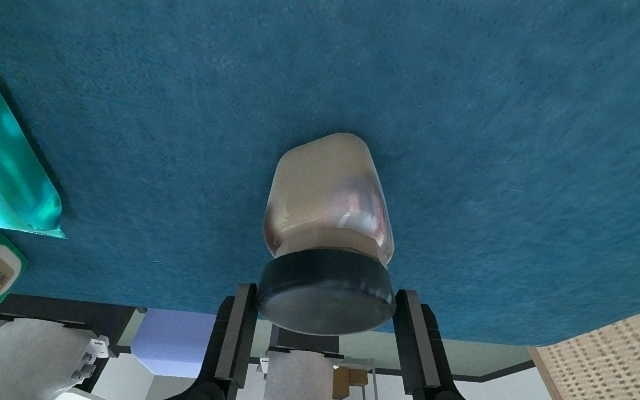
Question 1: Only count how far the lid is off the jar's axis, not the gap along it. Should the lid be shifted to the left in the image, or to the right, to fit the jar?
It should be shifted to the right.

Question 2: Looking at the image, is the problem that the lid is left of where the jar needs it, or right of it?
It's left of it.

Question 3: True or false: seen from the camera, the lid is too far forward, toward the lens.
True
